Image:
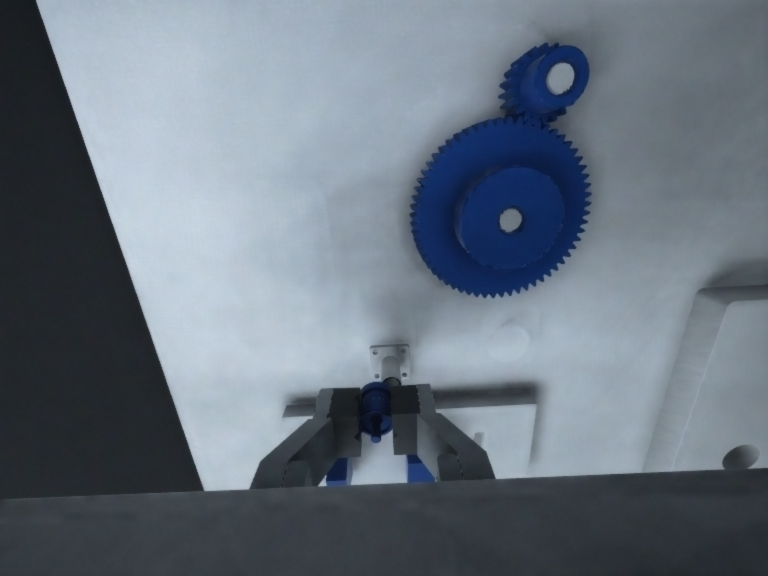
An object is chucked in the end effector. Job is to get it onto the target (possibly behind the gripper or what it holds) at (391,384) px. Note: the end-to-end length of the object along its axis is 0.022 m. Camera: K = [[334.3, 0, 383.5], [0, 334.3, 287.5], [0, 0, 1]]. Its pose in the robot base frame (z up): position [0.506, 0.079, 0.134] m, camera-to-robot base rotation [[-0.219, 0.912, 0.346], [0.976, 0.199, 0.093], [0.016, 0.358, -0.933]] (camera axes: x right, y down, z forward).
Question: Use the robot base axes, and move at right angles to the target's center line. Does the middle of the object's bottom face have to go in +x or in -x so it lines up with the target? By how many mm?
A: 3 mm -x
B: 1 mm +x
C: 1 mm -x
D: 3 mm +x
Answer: A
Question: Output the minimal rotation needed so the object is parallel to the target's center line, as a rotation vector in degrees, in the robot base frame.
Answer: [0, -2, 0]
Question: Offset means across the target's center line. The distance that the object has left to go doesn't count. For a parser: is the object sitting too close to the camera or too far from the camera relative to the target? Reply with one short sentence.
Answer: It is too far from the camera.
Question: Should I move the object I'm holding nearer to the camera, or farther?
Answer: I should move it nearer.
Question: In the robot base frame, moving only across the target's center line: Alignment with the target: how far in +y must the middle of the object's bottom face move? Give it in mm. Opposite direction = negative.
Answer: +5
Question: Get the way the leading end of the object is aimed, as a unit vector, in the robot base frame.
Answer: [-0.03, 0.00, -1.00]
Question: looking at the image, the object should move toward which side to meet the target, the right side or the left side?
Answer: the right side
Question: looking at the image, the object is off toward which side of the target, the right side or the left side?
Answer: the left side
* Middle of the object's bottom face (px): (376, 395)
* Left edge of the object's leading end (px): (359, 395)
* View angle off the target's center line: 37°
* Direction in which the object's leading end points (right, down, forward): [-0.01, -0.39, 0.92]
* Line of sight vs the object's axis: 41°
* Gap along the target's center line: 4 mm
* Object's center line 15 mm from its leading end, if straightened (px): (376, 423)
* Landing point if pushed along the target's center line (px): (376, 387)
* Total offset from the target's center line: 6 mm
